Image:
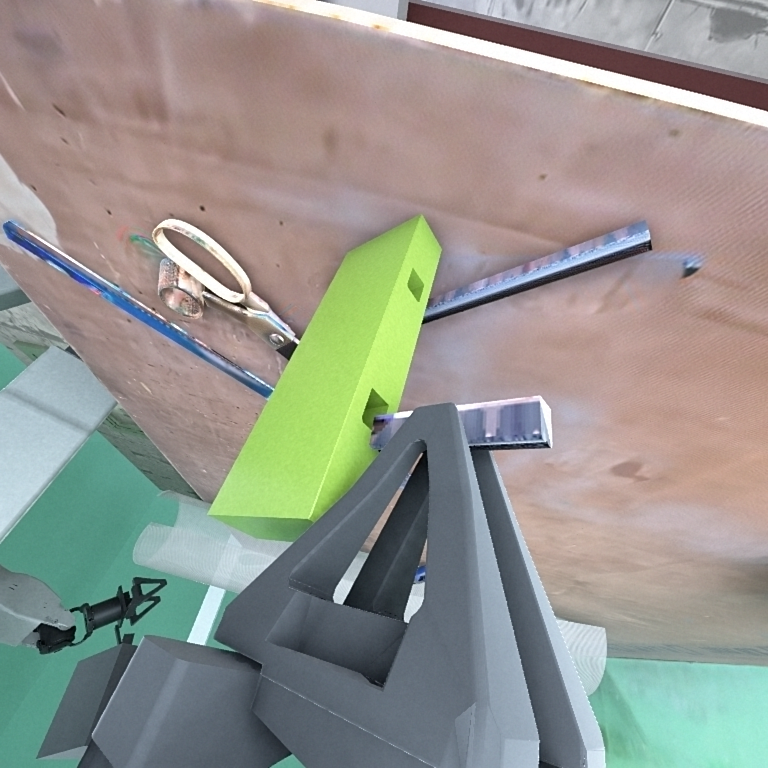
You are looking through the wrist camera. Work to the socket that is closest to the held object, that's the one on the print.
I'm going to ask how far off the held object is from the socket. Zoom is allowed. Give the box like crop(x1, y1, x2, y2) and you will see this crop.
crop(320, 360, 500, 540)
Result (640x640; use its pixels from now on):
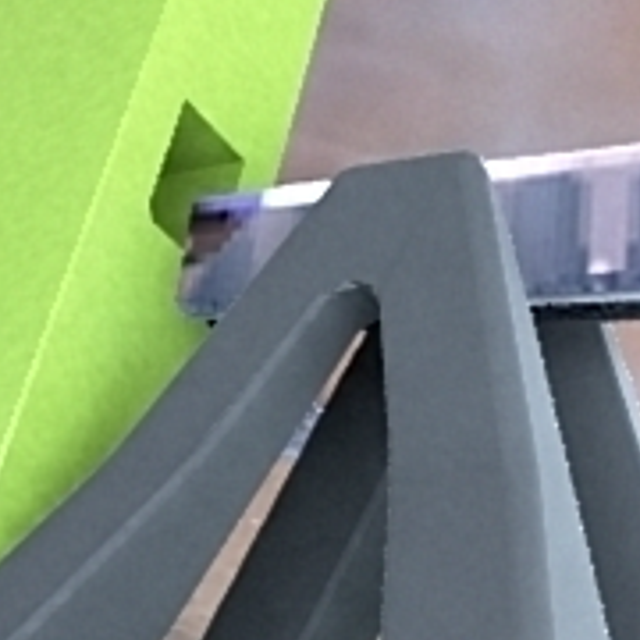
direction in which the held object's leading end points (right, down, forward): [-0.78, 0.17, 0.60]
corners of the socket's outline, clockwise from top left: (184, 97), (245, 160), (211, 276), (144, 214)
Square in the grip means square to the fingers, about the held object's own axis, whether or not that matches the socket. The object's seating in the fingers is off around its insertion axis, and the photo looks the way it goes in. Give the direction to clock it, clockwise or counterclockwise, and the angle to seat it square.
clockwise, 10°
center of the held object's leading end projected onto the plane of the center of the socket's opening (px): (206, 270)
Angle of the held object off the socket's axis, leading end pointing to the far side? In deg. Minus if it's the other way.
1
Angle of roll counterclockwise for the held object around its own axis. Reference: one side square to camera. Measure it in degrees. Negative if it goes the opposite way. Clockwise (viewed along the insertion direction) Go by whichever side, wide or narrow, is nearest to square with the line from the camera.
-24
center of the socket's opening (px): (197, 186)
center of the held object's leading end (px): (211, 270)
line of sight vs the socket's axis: 53°
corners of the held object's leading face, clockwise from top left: (192, 199), (247, 232), (230, 340), (173, 311)
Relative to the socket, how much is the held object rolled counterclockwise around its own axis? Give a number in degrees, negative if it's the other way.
12
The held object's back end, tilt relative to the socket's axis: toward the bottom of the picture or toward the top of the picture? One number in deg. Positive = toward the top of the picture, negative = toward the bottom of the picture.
-1
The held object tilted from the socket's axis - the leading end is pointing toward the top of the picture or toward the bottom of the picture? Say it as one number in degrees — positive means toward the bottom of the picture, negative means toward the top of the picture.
-1
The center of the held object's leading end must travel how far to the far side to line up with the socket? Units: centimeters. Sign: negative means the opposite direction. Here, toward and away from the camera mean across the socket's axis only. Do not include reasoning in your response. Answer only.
0.07
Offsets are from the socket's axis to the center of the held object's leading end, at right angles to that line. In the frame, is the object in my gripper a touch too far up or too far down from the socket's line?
down
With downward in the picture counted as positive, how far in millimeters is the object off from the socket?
+8.6 mm
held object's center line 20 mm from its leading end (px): (381, 252)
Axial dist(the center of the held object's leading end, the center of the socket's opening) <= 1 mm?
yes
